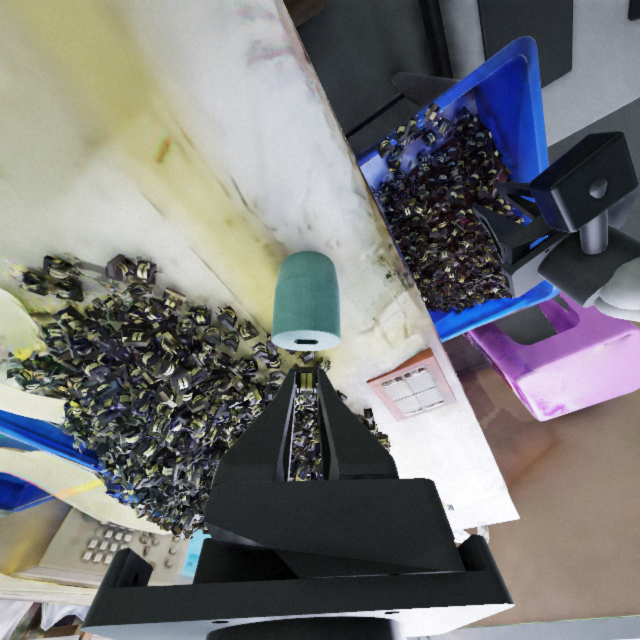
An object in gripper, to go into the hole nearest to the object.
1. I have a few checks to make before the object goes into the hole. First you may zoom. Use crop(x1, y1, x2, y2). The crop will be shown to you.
crop(260, 320, 360, 420)
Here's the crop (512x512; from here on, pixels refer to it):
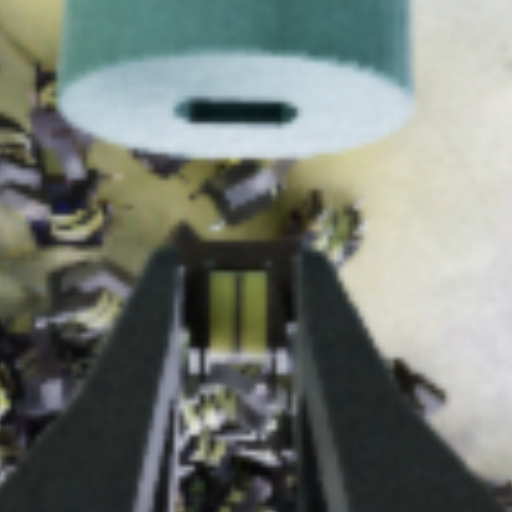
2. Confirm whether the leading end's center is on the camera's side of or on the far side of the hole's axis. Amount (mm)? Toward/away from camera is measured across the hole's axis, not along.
far side, 1.9 mm
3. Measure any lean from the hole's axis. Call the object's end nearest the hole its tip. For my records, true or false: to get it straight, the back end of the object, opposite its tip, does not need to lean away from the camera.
False
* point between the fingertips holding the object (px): x=238, y=281
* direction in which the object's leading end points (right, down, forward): [-0.01, -0.86, 0.50]
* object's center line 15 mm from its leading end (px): x=237, y=367
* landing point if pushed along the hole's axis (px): x=242, y=117
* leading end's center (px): x=239, y=245
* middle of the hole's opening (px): x=236, y=112
